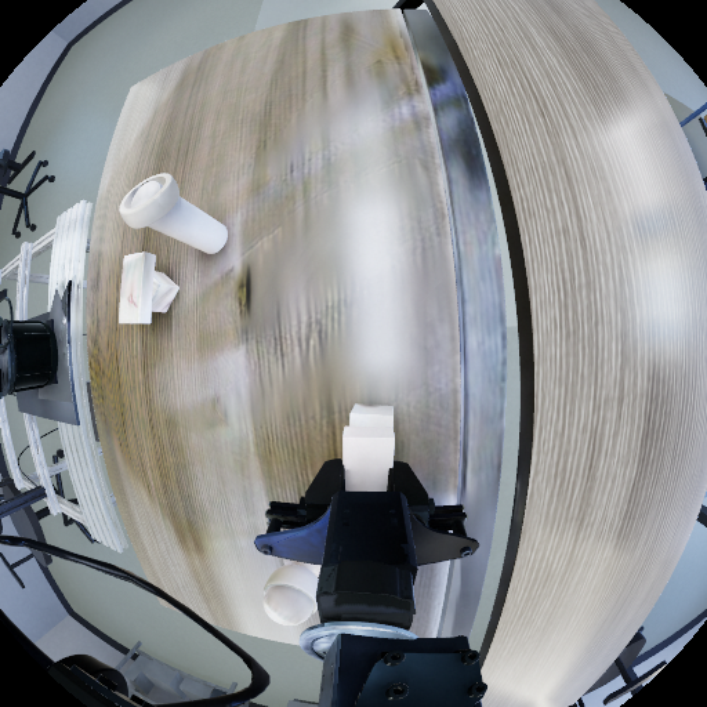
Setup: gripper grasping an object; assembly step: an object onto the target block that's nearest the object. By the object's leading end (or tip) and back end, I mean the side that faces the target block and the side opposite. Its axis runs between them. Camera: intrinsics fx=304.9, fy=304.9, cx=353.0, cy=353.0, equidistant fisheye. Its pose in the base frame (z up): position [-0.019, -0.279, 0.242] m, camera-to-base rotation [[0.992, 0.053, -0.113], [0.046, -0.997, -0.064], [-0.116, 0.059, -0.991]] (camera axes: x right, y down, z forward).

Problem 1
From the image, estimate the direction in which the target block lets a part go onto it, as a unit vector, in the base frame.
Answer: [0.00, 0.00, -1.00]
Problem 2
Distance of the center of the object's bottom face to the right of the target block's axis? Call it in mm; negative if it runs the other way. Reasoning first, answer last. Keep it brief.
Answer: Leading end at (367, 467), target block at (369, 455)
Gap along the axis ≈ 19.8 mm
Pushed straight on, it lands at (369, 455)
Its miss has a component of 0.1 px to the left
Scale that way ≈ 1.44 px/mm
Offset = 0.1 / 1.44 = 0.1 mm
Final answer: -0.1
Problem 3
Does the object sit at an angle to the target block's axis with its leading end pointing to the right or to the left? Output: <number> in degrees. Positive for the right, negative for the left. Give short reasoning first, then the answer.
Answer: Leading end at (367, 467)
10 mm back along its center line: (367, 476)
If it were straight, that would be at (366, 474)
The difference has a component of 1.6 px to the right
At about 1.66 px/mm, that's 1.6 / 1.66 = 1.0 mm
Its back end leans asin(1.0 / 10) = 6° that way, so its leading end points to the left
Final answer: -6
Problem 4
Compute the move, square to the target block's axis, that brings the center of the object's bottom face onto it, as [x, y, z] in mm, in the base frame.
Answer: [0.1, 0.2, 0.0]
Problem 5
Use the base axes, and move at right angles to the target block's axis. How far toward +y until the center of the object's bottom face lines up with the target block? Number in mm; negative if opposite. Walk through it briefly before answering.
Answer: Move to the right ≈ 0.1 mm, along [1.00, -0.10, 0.00]
Move away from the viewer ≈ -0.2 mm, along [-0.10, -1.00, 0.00]
y: 0.1 × -0.1 + -0.2 × -1.0 = 0.2 mm
Final answer: 0.2
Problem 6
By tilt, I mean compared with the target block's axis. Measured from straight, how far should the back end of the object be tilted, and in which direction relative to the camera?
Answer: 8°, toward the camera
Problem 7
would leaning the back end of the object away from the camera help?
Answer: no
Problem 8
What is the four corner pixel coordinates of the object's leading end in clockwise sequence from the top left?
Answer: (344, 425), (392, 426), (387, 502), (344, 501)
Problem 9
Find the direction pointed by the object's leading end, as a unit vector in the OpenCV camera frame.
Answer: [0.04, -0.21, 0.98]
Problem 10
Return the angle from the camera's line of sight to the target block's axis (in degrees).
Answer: 23°
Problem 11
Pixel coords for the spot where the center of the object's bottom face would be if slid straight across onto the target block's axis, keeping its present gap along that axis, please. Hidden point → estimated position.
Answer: (367, 467)
